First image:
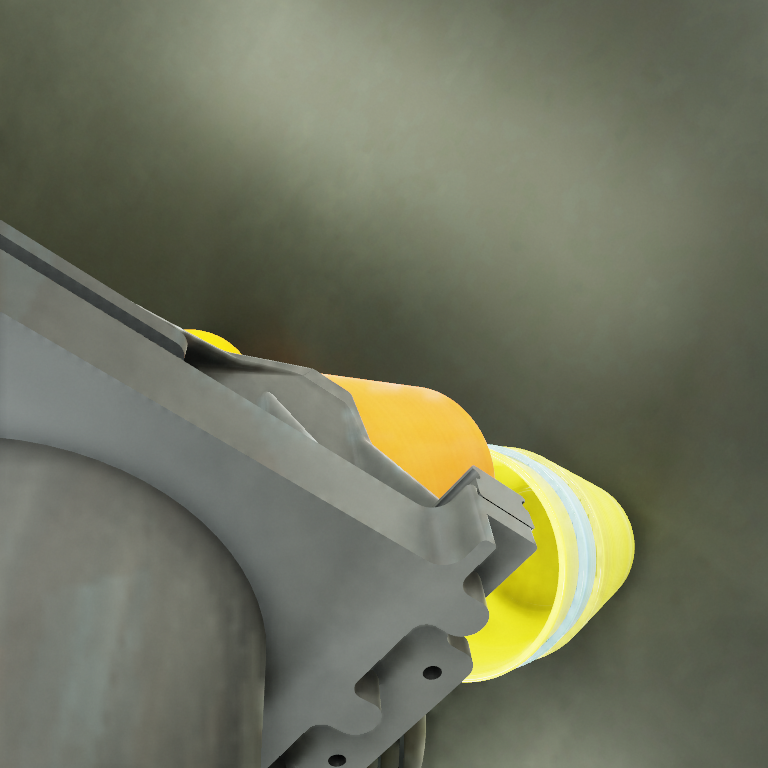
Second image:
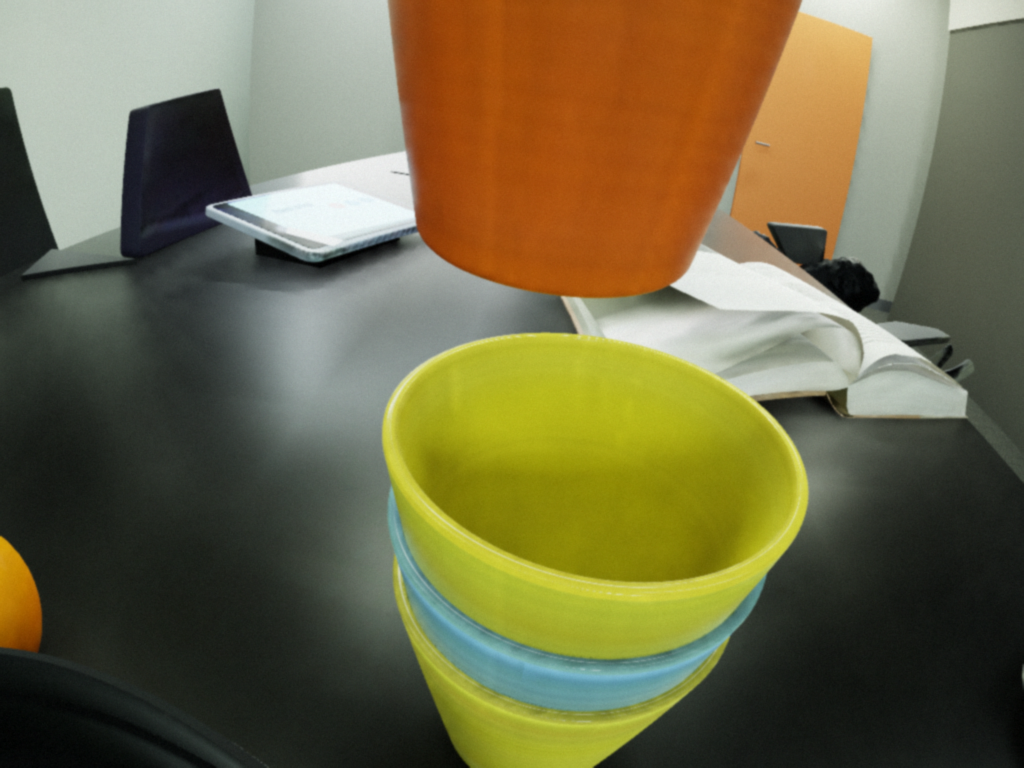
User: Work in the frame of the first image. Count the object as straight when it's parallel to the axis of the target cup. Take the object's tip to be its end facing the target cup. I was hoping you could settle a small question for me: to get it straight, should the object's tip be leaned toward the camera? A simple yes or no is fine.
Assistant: No
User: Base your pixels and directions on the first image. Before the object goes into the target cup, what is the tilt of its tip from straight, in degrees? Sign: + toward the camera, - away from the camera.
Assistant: +5°
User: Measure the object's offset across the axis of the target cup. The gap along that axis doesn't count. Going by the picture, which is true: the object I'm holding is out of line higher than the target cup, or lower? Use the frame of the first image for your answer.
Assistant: higher
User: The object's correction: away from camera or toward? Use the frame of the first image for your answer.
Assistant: Away from the camera.
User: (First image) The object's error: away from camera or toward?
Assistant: Toward the camera.
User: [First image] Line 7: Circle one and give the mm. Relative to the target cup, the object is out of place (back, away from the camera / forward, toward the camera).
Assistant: Forward, toward the camera, 4.0 mm
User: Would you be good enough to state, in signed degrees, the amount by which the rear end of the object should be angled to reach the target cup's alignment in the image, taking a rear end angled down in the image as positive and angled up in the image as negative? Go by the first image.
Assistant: -9°
